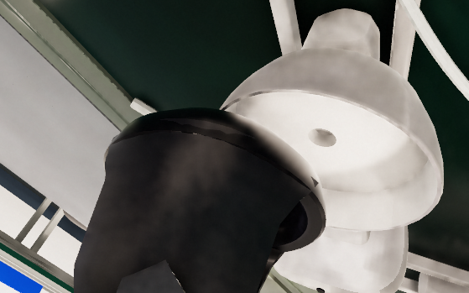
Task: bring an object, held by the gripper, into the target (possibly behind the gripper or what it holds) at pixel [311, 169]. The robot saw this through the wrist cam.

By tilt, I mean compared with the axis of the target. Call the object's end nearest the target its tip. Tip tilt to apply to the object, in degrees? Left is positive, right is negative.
-7°
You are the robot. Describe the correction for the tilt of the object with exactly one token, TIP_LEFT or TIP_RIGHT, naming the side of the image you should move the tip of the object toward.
TIP_RIGHT
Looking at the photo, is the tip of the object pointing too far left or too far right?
It's pointing too far left.
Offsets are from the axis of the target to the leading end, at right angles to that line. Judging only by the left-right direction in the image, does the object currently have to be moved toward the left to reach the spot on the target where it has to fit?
No
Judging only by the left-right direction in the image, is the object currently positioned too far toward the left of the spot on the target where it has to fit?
Yes
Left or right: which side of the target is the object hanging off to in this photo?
left
